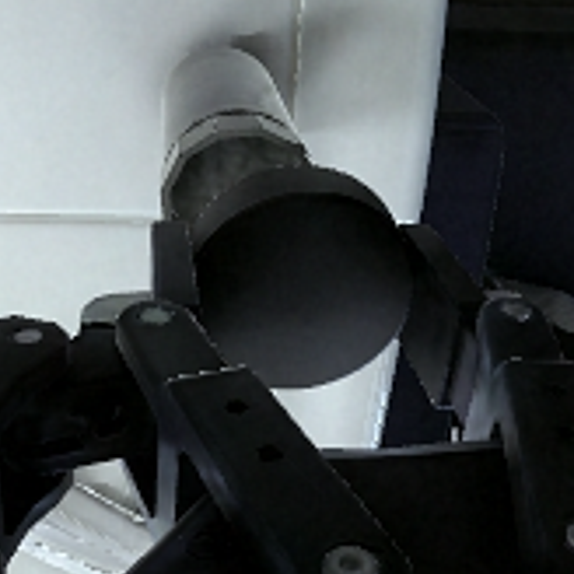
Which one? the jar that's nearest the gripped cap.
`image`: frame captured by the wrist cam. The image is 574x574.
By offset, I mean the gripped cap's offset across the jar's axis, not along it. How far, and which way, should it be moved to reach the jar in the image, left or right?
7.2 mm left

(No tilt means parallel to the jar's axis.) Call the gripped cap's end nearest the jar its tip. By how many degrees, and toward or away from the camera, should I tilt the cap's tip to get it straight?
4.0 degrees, away from the camera.

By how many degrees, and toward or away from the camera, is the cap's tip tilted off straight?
4.0 degrees, toward the camera.
